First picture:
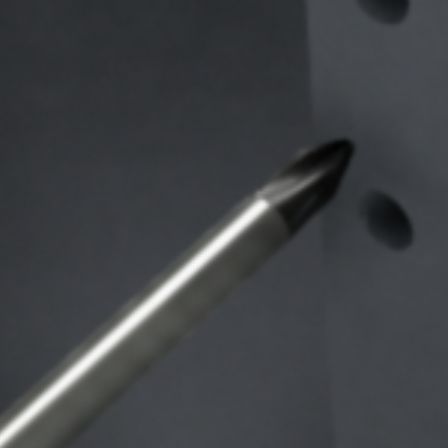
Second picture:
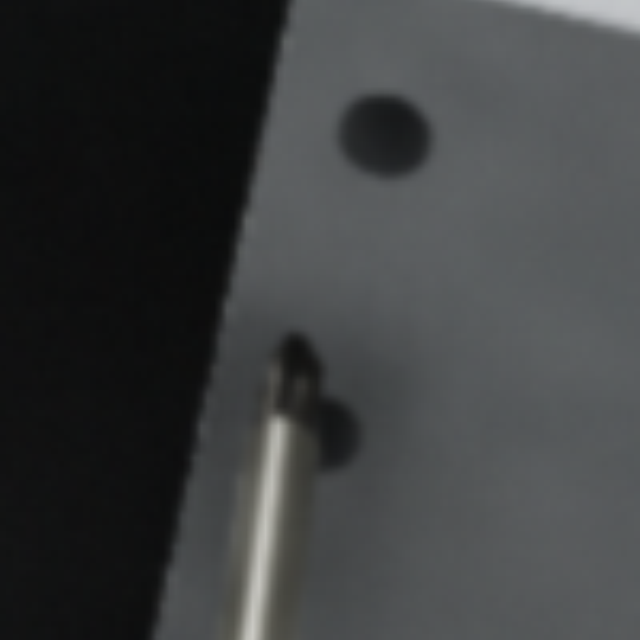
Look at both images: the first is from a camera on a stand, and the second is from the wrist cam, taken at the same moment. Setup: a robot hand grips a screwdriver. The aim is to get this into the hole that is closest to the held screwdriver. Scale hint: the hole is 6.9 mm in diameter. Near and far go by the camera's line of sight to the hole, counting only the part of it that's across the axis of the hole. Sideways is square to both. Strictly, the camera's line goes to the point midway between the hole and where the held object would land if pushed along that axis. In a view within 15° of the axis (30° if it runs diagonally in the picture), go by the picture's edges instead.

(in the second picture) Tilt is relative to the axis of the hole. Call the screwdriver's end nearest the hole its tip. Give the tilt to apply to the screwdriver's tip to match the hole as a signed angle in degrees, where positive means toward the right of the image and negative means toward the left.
+4°
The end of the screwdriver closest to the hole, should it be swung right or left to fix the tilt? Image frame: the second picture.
It should be swung right.
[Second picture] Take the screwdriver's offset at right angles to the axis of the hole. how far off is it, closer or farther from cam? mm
closer, 8.5 mm
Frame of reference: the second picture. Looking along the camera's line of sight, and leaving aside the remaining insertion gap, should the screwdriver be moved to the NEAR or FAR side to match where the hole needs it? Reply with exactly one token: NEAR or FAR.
FAR
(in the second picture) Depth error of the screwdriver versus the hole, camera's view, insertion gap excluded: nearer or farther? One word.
nearer
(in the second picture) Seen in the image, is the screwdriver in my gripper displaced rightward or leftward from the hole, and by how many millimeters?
Leftward, 3.0 mm
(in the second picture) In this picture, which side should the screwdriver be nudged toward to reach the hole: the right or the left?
It should be nudged toward the right.
